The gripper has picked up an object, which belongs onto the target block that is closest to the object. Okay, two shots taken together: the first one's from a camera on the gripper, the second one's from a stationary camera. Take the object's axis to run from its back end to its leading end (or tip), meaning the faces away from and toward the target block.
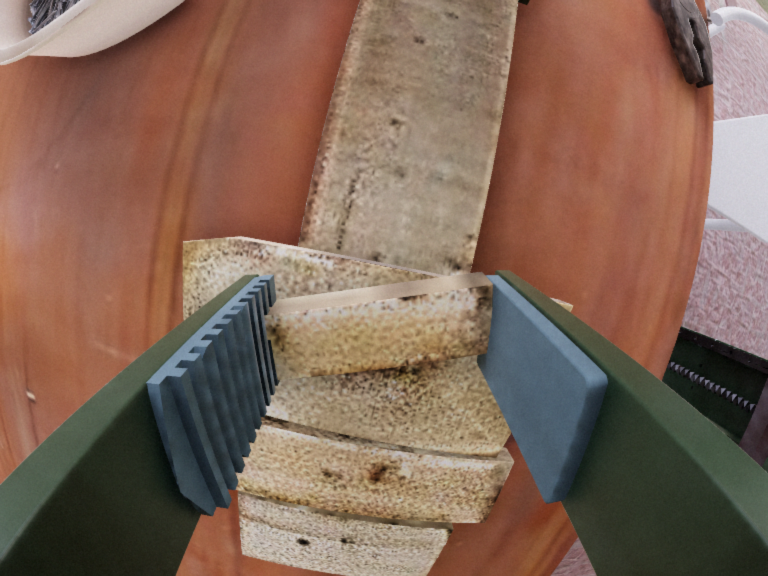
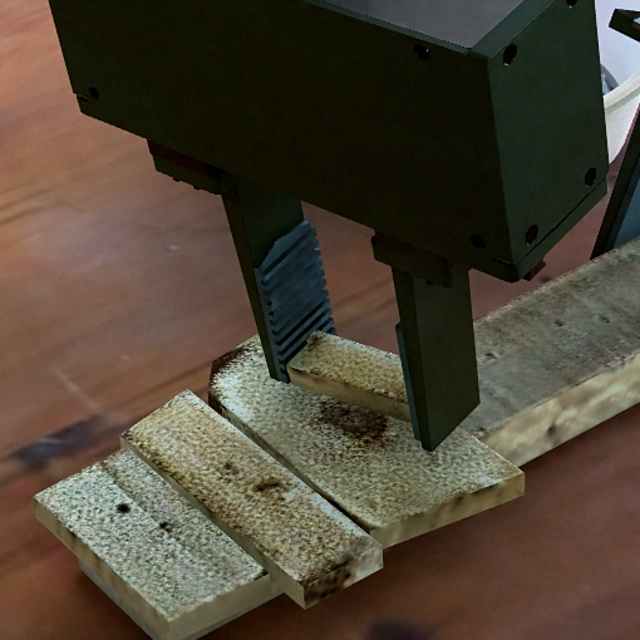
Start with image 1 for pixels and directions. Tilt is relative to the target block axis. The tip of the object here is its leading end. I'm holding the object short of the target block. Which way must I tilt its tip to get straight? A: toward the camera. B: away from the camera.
B
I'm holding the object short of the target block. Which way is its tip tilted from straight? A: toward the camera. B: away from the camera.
A
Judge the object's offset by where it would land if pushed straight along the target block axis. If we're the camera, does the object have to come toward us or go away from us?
away from us
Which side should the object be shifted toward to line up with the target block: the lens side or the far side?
the far side
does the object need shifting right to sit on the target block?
no
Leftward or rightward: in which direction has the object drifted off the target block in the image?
Rightward
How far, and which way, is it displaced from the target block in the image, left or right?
3.3 mm right
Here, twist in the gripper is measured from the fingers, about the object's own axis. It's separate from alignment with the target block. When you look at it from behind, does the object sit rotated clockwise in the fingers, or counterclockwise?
counterclockwise
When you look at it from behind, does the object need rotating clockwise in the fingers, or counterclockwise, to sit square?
clockwise
